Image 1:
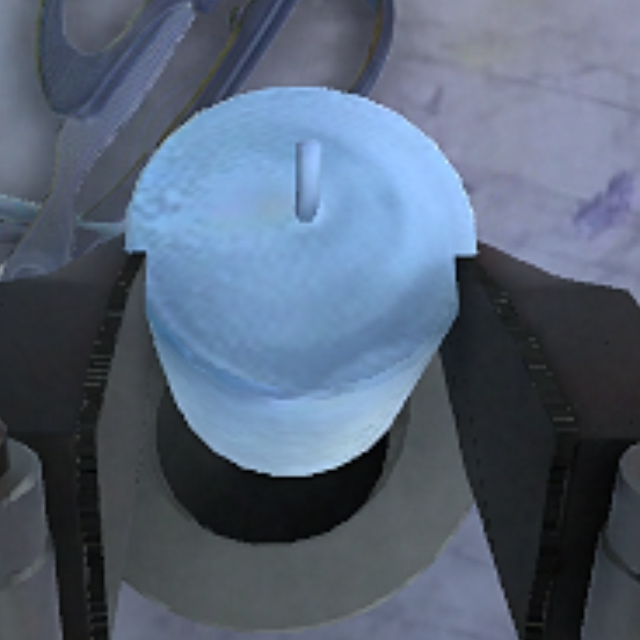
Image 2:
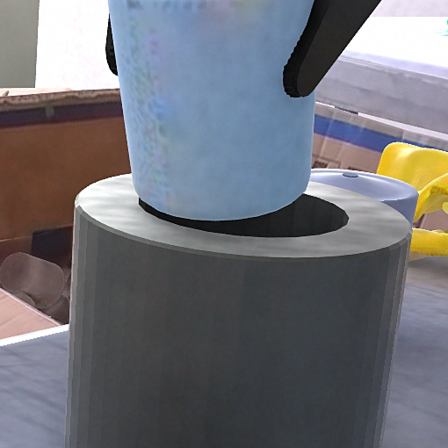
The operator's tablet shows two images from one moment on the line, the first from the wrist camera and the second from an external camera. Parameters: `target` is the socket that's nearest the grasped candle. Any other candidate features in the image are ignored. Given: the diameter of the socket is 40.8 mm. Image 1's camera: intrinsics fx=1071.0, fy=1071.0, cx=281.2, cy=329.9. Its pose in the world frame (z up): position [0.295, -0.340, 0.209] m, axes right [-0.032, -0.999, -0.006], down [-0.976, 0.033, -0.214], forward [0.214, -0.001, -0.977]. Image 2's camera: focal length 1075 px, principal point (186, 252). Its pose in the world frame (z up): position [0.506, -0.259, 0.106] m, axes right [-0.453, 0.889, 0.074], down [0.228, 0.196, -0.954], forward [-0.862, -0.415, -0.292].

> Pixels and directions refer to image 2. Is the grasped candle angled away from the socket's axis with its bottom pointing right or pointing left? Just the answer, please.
right
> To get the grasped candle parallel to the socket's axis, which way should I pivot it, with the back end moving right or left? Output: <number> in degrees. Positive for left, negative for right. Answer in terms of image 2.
-6
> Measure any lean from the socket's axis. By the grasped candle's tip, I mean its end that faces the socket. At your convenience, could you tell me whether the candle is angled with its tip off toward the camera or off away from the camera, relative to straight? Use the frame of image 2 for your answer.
Away
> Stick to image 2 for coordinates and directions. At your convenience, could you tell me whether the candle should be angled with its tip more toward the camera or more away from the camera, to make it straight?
Toward
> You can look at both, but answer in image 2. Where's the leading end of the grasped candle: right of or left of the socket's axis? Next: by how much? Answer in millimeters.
4.5 mm left
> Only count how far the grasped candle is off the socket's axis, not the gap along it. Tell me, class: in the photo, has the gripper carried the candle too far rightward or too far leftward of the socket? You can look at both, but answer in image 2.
It has carried it too far leftward.
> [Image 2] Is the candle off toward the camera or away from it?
toward
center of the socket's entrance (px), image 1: (268, 400)
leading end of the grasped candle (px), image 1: (288, 365)
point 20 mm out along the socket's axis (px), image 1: (266, 377)
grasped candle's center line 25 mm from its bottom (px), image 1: (295, 290)
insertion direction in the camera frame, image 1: [0.01, 0.21, 0.98]
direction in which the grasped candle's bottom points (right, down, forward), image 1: [-0.03, 0.39, 0.92]
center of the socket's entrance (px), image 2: (243, 207)
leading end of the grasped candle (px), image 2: (221, 188)
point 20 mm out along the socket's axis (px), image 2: (252, 105)
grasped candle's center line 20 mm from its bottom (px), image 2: (218, 87)
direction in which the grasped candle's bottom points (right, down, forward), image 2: [0.05, 0.90, 0.43]
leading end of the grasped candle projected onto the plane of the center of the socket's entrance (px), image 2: (220, 208)
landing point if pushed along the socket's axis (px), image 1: (288, 370)
